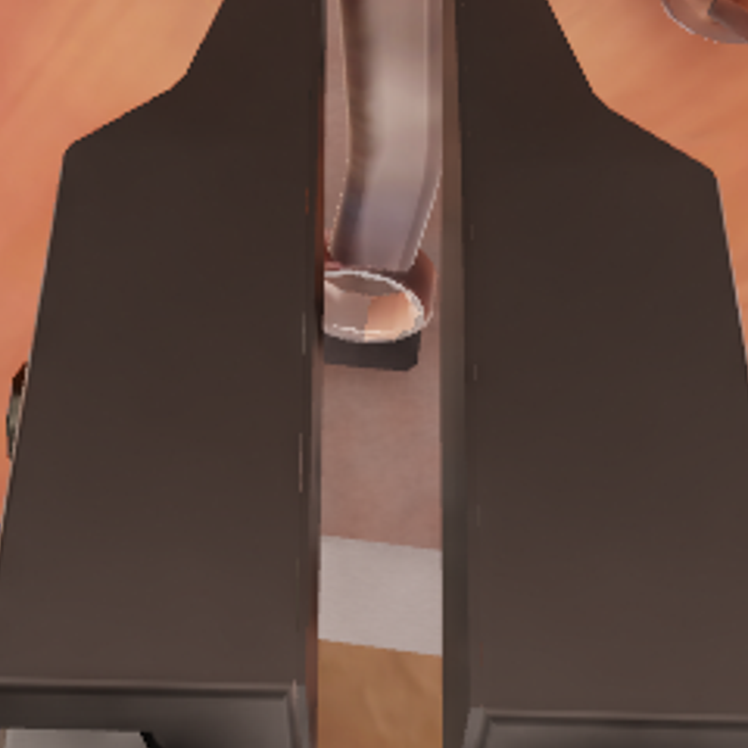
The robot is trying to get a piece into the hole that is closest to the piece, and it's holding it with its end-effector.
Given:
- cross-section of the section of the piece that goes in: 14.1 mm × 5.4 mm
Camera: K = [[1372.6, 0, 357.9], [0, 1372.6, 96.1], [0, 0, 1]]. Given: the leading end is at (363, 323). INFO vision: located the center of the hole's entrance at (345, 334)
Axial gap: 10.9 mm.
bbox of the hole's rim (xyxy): [265, 295, 424, 374]
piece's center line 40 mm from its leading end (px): (349, 69)
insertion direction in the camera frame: [0.03, 0.62, 0.78]
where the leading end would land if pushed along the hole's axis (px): (366, 373)
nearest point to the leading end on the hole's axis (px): (341, 282)
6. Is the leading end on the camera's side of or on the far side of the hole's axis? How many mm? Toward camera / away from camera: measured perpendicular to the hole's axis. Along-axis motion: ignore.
camera's side, 4.9 mm
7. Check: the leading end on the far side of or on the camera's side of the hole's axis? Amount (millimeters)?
camera's side, 4.9 mm
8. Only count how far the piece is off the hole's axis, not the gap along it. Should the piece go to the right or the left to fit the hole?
It should go to the left.
